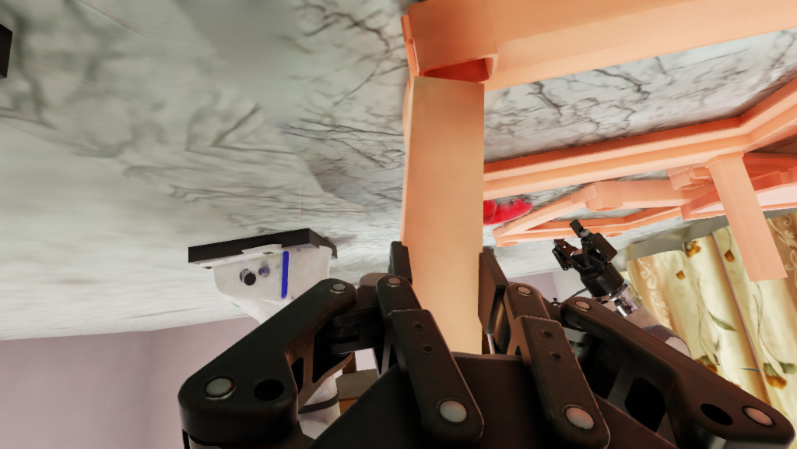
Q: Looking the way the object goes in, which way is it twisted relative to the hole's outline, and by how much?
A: Clockwise, 14°
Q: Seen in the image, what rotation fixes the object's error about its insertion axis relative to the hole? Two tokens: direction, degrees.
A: anticlockwise 14
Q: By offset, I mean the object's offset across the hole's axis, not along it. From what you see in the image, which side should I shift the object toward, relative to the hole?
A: The right
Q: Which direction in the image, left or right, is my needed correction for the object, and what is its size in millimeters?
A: Right, 7.6 mm
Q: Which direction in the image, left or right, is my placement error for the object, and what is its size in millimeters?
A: Left, 7.6 mm
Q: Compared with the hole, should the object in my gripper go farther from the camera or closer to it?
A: It should go farther from the camera.
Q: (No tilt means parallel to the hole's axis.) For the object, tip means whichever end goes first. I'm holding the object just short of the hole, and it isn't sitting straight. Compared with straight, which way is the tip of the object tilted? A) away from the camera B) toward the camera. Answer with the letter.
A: A
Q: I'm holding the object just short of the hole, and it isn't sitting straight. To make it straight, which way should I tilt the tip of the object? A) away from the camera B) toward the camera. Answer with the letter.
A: B
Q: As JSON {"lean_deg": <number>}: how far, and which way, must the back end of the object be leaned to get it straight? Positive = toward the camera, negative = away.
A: {"lean_deg": -4}
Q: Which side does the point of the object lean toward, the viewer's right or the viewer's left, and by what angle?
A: The viewer's right, 11°
